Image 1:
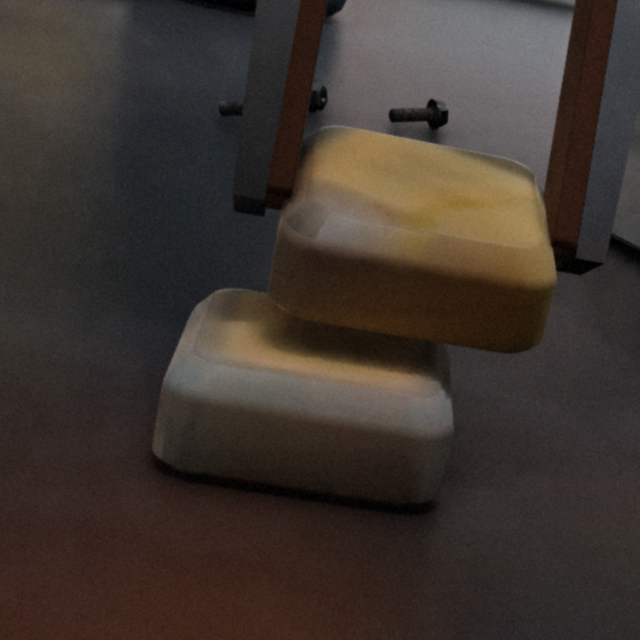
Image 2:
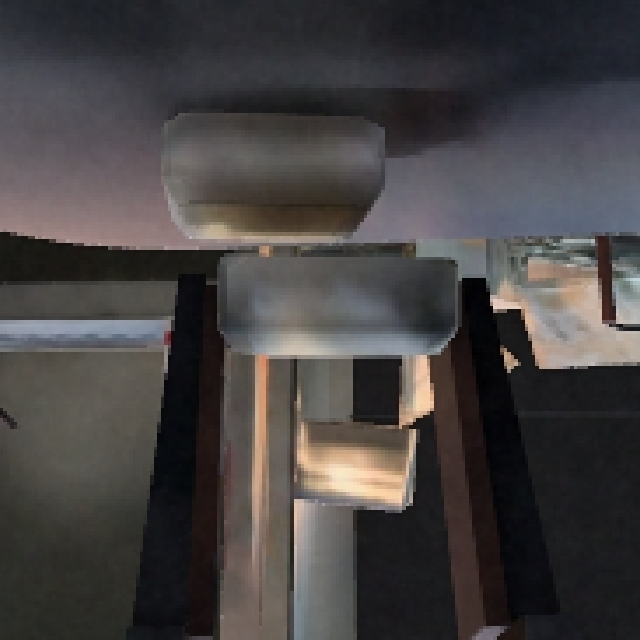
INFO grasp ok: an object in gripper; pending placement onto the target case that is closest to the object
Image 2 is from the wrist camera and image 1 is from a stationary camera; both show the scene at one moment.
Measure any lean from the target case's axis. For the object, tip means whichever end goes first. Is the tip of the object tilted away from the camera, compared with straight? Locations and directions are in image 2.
No
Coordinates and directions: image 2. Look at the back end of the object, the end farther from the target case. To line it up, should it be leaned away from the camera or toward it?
Toward it
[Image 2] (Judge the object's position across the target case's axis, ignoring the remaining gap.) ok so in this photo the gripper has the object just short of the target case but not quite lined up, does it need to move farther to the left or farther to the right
farther to the left
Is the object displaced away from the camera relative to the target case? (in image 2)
No
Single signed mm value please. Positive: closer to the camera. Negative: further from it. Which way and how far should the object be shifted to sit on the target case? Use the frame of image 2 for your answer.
-8.5
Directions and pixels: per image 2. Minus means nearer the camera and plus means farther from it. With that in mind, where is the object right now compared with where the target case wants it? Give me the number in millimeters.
-8.5 mm
